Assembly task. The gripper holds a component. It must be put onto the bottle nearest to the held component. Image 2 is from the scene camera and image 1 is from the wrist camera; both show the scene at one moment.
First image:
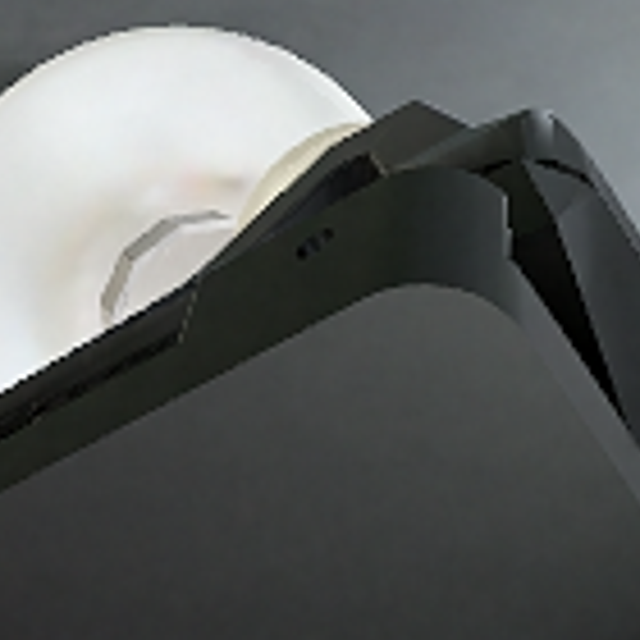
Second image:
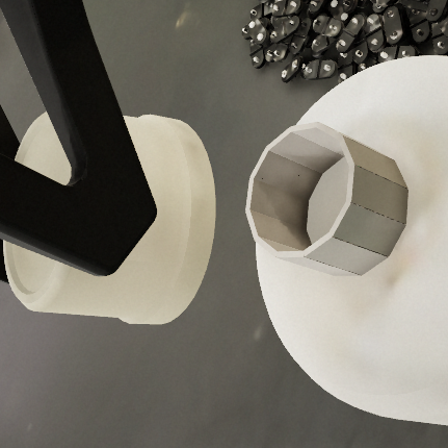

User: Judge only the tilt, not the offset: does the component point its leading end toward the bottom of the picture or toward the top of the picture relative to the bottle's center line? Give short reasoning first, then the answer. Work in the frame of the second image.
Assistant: Leading end at (162, 220)
10 mm back along its center line: (115, 214)
If it were straight, that would be at (121, 207)
The difference has a component of 9.0 px toward the bottom of the picture
At about 5.41 px/mm, that's 9.0 / 5.41 = 1.7 mm
Its tail end leans asin(1.7 / 10) = 10° that way, so its leading end points toward the top of the picture
Answer: Up

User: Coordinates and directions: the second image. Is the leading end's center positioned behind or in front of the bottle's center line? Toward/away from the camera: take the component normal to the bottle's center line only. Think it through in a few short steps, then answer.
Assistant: Leading end at (162, 220), bottle at (297, 189)
Gap along the axis ≈ 38.2 mm
Pushed straight on, it lands at (291, 260)
Its miss has a component of 18.7 px toward the viewer
Scale that way ≈ 3.26 px/mm
Offset = 18.7 / 3.26 = 5.7 mm
Answer: In front

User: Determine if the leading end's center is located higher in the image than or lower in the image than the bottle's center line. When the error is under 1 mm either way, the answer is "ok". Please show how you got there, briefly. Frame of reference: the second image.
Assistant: Leading end at (162, 220), bottle at (297, 189)
Gap along the axis ≈ 38.2 mm
Pushed straight on, it lands at (291, 260)
Its miss has a component of 69.4 px toward the bottom of the picture
Scale that way ≈ 4.46 px/mm
Offset = 69.4 / 4.46 = 15.6 mm
Answer: Lower

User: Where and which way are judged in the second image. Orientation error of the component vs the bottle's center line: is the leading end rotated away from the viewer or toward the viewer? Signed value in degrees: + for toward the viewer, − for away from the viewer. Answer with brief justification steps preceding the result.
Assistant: If it were straight, the component would be seen about 52° from end-on
It's seen about 61° from end-on
Its tail end leans 61 - 52 = 9° away from the viewer, so its leading end points toward the viewer
Answer: 9
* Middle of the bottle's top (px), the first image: (218, 325)
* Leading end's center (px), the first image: (360, 273)
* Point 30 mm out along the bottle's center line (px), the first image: (254, 352)
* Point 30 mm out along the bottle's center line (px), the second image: (202, 151)
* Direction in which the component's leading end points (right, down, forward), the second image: [0.84, 0.15, 0.52]
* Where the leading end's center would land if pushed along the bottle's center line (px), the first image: (300, 251)
